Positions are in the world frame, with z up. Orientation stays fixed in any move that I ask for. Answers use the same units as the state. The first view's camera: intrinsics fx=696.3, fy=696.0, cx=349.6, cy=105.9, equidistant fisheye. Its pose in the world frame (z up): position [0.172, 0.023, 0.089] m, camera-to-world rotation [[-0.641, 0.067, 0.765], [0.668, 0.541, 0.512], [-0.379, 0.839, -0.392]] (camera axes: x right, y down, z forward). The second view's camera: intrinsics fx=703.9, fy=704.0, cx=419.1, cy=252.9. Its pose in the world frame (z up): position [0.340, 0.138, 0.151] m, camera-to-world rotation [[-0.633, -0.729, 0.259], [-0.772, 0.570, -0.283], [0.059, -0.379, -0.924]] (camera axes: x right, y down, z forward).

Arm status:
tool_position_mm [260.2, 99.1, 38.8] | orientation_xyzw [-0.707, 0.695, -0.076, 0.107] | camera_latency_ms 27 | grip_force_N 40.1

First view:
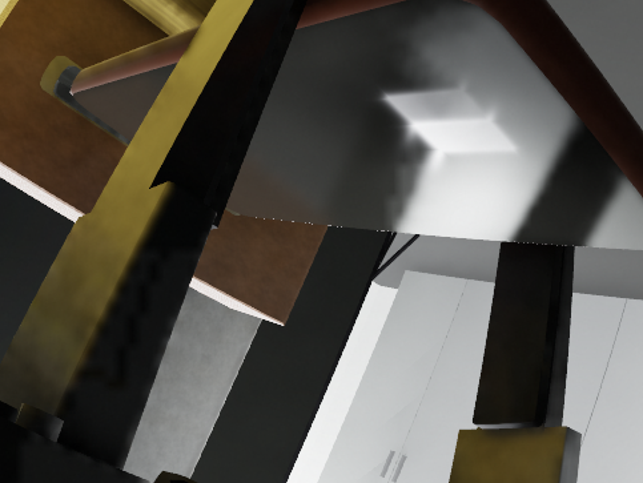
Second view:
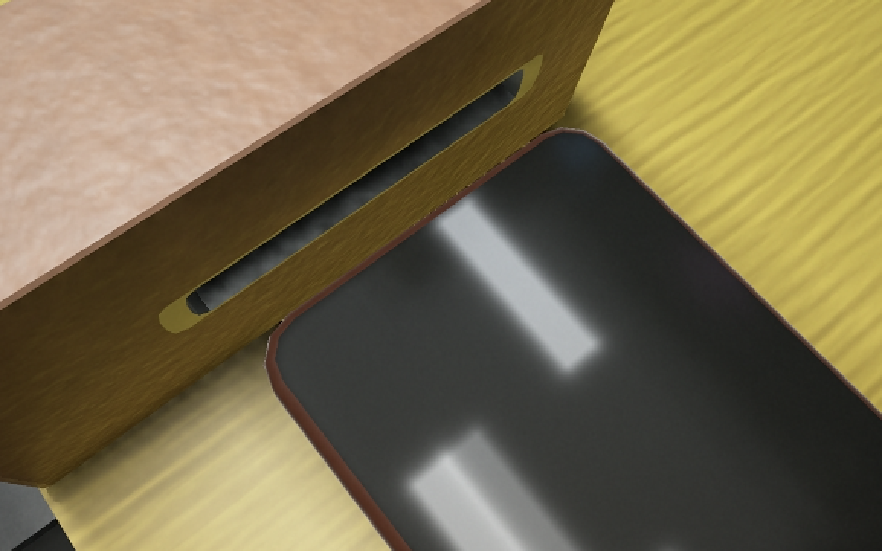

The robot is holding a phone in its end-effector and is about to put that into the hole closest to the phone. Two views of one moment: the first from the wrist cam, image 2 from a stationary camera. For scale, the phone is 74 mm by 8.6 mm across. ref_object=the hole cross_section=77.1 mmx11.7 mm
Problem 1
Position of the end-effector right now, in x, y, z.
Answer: [260.2, 99.1, 38.8]
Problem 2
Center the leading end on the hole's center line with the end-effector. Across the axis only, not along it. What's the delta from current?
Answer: [0.0, 1.2, -4.1]
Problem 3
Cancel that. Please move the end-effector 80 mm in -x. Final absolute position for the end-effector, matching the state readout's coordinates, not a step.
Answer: [180.2, 99.1, 38.8]
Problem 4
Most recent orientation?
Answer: [-0.707, 0.695, -0.076, 0.107]
